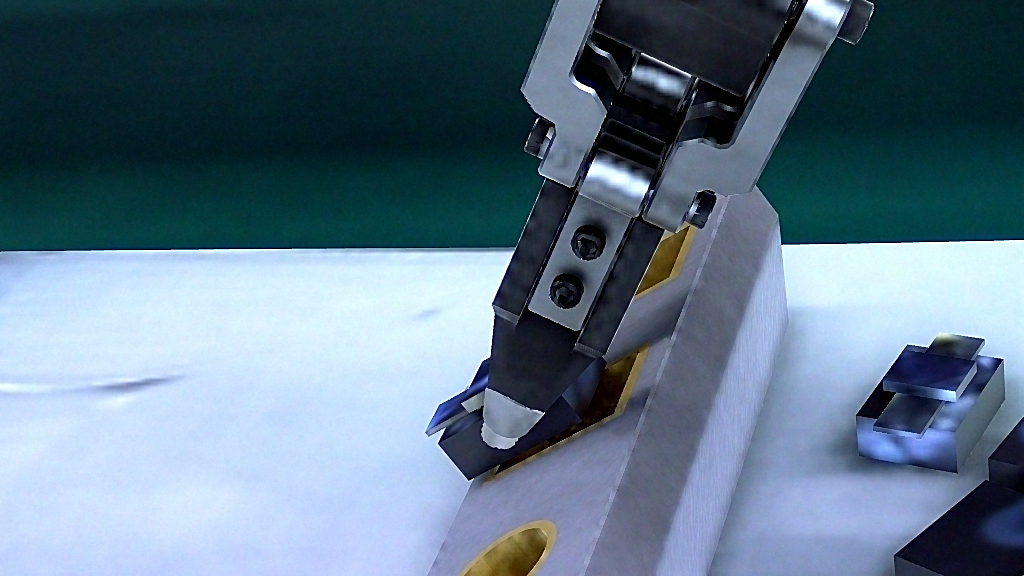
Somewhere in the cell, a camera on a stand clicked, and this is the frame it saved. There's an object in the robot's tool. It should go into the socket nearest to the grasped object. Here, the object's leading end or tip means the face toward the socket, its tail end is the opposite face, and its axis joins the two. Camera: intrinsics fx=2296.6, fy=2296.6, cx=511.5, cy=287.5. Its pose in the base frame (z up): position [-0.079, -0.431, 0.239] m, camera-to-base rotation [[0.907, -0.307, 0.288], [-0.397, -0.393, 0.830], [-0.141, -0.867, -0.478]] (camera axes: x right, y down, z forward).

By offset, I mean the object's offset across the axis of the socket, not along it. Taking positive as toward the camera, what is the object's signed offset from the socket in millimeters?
-1.6 mm
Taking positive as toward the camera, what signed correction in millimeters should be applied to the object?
+1.6 mm
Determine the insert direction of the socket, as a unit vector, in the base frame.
[0.40, -0.31, -0.86]
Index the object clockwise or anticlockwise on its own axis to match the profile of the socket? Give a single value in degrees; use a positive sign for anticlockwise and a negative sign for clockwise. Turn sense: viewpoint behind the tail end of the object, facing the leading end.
-1
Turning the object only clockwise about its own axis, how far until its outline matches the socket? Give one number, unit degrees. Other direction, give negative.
+1
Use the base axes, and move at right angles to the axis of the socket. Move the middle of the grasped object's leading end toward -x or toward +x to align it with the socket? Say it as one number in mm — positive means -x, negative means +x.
-4.2
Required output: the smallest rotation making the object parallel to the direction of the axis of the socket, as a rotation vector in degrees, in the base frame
[0, 0, 0]
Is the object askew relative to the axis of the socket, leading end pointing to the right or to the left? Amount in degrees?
0°
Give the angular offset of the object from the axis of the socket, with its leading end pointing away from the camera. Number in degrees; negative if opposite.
0
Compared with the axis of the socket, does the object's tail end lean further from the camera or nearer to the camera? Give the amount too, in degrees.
0°
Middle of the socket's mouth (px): x=567, y=412
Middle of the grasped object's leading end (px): x=538, y=421
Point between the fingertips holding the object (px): x=507, y=415
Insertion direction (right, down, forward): [0.61, 0.75, 0.27]
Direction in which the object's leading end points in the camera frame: [0.60, 0.75, 0.26]
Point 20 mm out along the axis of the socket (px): x=498, y=328
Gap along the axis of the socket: 1.7 mm
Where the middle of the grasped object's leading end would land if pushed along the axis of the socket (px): x=543, y=428
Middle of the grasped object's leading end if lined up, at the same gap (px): x=561, y=406
